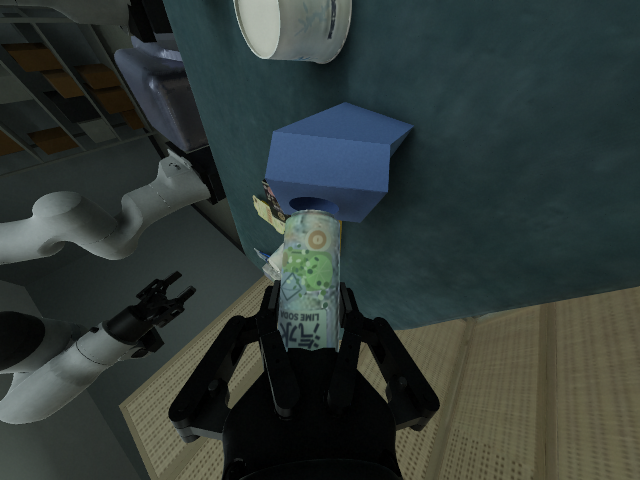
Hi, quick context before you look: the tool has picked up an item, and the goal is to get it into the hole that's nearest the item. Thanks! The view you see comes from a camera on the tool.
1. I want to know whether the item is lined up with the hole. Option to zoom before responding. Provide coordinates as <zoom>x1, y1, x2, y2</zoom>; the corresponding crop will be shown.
<zoom>190, 100, 480, 390</zoom>
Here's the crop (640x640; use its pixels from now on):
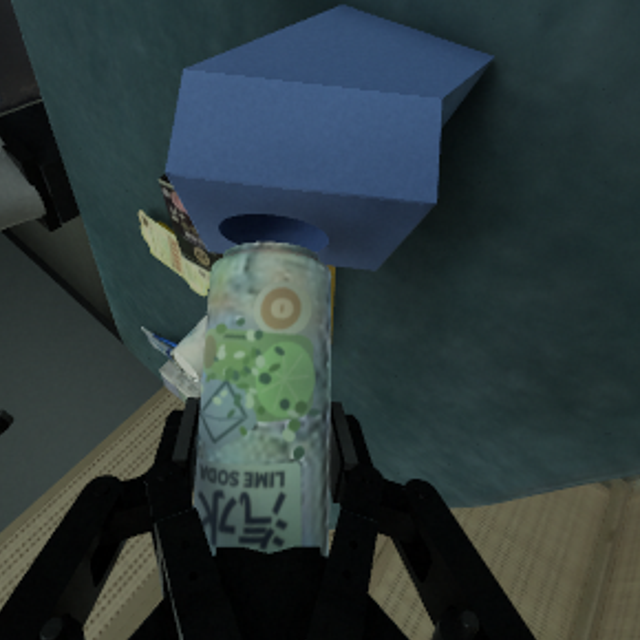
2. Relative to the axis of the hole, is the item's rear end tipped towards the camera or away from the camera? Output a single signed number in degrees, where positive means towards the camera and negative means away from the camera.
2
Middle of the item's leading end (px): (272, 258)
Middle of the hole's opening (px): (273, 236)
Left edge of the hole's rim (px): (218, 229)
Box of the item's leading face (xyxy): [223, 240, 319, 272]
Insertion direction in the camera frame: [0.11, -0.98, 0.17]
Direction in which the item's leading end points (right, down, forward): [0.03, -0.98, 0.21]
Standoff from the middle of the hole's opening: 16.5 mm
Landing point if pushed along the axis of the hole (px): (276, 224)
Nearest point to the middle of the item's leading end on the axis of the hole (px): (270, 267)
